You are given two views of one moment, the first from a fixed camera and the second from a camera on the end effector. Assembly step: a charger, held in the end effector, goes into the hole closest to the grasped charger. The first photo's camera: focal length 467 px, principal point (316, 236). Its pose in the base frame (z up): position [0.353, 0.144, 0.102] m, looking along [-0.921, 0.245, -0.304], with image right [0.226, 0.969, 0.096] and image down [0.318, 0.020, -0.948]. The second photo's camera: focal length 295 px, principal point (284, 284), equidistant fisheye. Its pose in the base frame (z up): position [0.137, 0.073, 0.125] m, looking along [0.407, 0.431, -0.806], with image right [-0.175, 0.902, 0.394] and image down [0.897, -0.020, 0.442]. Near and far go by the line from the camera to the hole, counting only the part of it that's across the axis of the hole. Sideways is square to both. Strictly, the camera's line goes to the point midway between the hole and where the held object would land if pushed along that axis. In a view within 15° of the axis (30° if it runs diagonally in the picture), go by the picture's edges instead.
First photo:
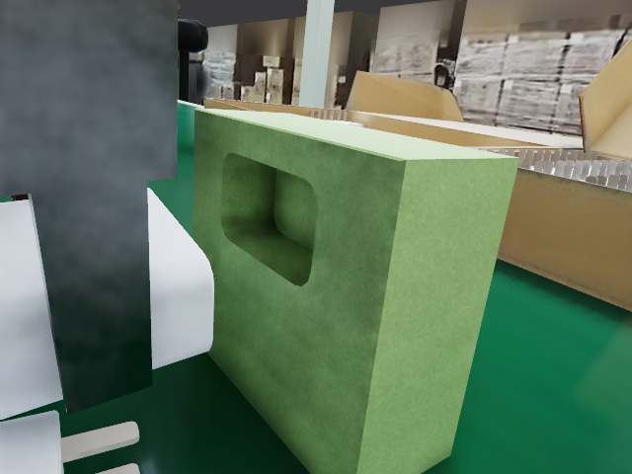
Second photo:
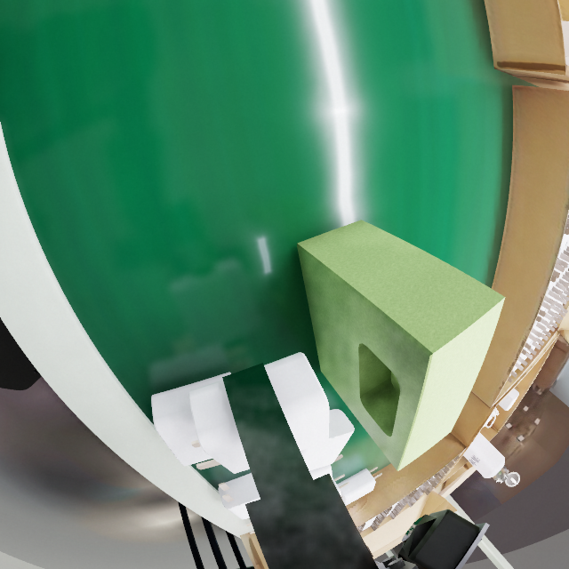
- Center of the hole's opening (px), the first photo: (261, 213)
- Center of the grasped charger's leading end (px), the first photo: (176, 262)
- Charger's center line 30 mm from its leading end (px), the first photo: (50, 288)
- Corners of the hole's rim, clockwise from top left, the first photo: (223, 148), (320, 184), (308, 294), (220, 234)
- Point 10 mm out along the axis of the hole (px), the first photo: (229, 216)
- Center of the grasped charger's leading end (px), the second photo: (316, 399)
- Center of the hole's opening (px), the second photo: (376, 394)
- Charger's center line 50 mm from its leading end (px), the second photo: (212, 437)
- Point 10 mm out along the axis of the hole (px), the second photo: (358, 405)
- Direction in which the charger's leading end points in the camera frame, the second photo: [0.93, -0.32, 0.18]
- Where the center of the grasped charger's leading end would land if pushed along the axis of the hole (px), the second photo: (362, 375)
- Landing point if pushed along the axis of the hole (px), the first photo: (255, 250)
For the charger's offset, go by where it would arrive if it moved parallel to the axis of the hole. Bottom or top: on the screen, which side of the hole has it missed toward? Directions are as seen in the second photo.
top
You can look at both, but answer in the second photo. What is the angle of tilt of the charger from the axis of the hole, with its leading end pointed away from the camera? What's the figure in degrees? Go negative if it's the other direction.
-1
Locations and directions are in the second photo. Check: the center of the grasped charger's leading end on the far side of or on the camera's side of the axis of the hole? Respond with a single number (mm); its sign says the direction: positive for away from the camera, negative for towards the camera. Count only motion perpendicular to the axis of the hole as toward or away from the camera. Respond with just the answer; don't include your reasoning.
4.4
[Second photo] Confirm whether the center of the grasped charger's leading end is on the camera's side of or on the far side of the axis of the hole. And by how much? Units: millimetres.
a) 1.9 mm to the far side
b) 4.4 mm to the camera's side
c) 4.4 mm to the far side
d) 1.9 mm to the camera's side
c
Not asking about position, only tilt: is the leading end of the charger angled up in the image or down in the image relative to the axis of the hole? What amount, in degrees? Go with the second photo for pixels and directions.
Down, 5°
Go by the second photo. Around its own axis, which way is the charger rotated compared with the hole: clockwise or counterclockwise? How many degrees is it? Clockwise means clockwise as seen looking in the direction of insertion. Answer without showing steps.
Clockwise, 9°
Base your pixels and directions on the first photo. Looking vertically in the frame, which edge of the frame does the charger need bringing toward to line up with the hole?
The top edge
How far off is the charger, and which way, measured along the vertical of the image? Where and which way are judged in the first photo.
10.6 mm toward the bottom
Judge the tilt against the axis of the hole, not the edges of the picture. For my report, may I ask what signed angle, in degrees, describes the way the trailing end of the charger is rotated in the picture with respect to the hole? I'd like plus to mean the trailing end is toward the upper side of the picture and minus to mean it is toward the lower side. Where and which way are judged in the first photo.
-4°
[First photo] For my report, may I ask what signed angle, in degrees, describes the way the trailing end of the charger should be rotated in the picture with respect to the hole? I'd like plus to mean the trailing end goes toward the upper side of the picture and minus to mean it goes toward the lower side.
+4°
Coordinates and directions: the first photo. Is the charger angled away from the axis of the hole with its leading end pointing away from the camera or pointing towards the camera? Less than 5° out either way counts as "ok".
ok
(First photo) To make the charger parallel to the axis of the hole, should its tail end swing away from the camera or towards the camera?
Towards
